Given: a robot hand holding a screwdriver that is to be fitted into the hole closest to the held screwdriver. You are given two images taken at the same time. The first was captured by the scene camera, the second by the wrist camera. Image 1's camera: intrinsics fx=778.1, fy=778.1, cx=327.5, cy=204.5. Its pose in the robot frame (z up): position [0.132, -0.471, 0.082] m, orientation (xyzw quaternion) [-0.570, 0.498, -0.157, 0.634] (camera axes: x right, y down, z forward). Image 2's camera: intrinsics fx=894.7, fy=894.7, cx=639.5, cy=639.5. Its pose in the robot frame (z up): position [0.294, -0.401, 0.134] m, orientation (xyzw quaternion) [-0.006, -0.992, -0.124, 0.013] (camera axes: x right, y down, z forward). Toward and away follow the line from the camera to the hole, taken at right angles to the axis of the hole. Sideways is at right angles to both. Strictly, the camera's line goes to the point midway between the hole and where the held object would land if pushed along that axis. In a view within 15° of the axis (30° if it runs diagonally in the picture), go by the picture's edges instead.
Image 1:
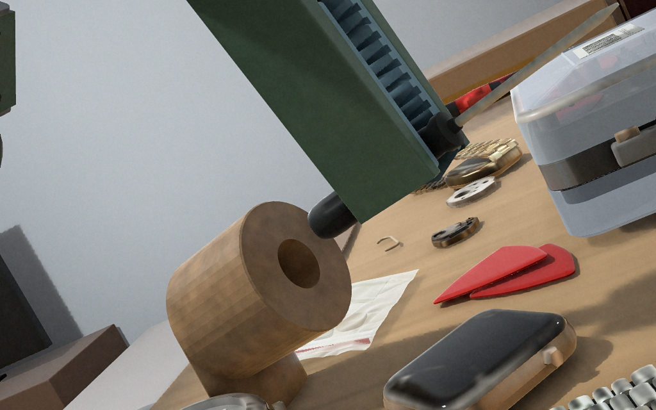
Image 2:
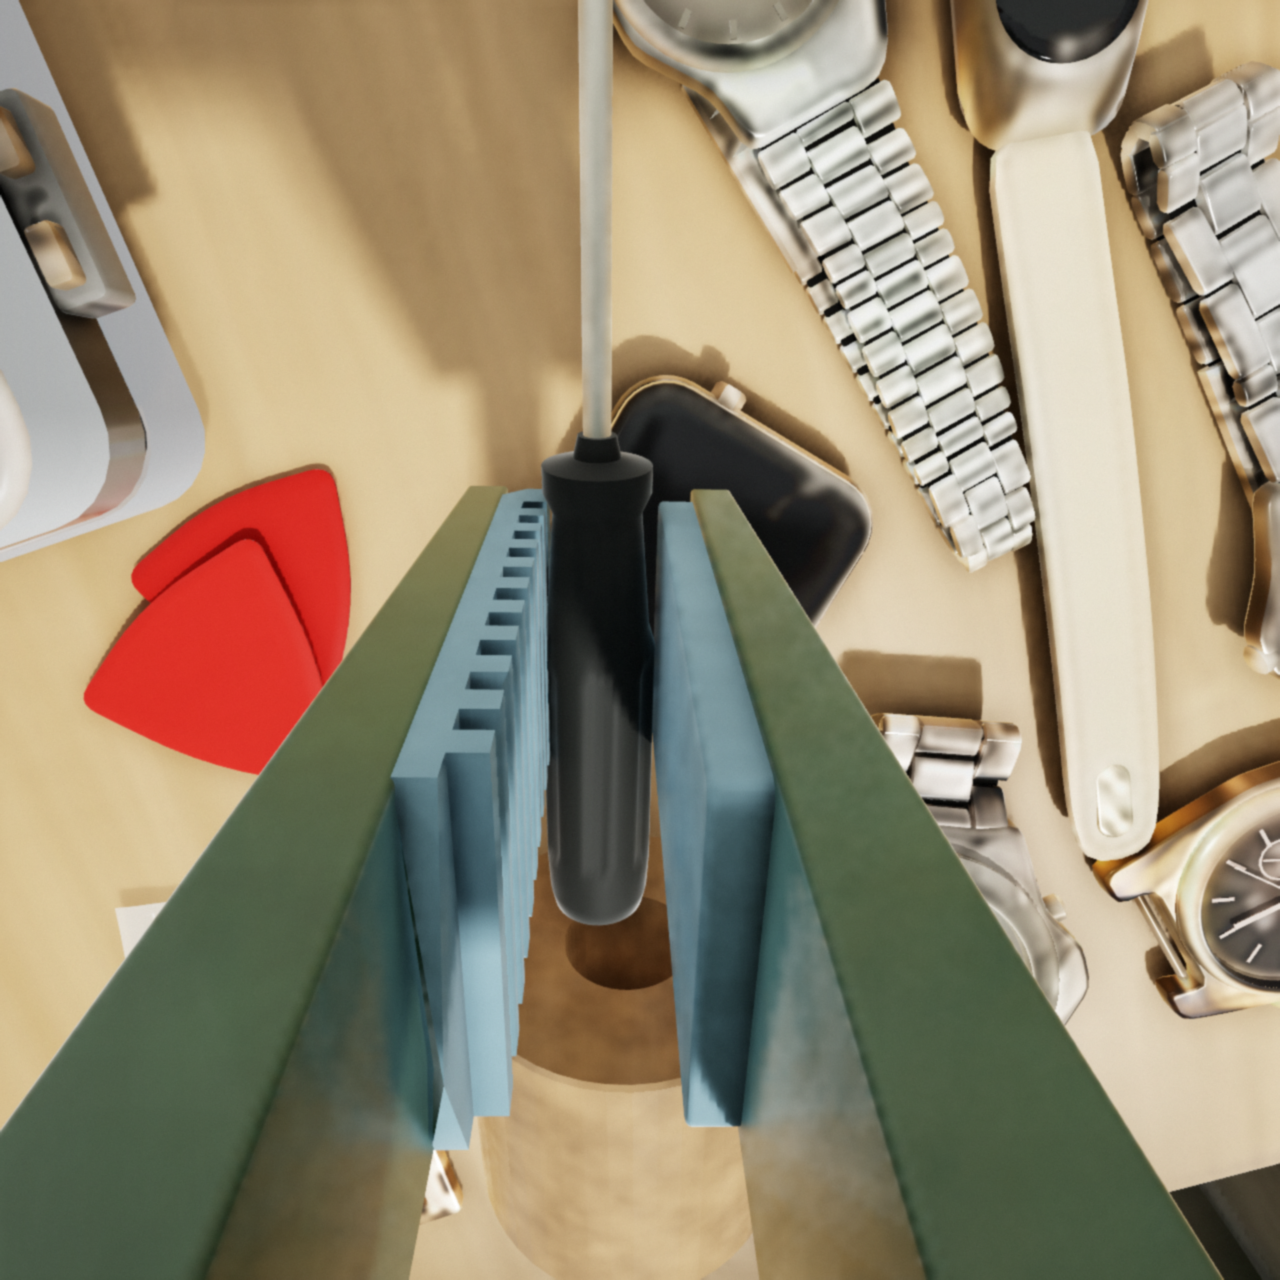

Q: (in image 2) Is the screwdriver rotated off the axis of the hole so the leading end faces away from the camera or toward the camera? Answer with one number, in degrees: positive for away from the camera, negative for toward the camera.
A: 1.1
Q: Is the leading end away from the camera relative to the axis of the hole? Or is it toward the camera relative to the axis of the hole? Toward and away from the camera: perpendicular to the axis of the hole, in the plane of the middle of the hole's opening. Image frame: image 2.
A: Toward
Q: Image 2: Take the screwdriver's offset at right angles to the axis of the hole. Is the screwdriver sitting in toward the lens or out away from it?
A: in
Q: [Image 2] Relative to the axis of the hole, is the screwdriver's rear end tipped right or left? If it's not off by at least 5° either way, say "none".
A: none
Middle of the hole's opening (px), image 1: (299, 263)
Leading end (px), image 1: (318, 226)
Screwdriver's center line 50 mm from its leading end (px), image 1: (457, 122)
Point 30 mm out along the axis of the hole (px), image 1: (376, 210)
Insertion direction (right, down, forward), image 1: [-0.66, 0.48, 0.58]
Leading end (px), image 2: (598, 900)
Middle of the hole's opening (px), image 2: (627, 939)
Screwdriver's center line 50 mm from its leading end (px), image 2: (596, 435)
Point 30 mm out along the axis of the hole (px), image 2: (625, 719)
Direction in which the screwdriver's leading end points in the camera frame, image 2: [-0.02, 0.89, 0.46]
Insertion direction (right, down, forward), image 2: [0.00, 0.90, 0.44]
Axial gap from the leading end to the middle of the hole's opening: 10.6 mm
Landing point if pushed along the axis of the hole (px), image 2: (601, 973)
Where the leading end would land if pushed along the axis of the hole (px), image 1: (293, 244)
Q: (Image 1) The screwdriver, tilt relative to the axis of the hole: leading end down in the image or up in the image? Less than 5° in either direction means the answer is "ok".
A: ok
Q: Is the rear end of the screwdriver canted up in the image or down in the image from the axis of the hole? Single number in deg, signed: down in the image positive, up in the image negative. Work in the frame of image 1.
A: -1.0
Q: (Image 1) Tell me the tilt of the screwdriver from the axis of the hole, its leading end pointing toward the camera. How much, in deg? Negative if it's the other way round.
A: -1.2
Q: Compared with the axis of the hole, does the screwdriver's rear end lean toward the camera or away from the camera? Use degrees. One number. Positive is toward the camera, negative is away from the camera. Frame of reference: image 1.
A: 1.2
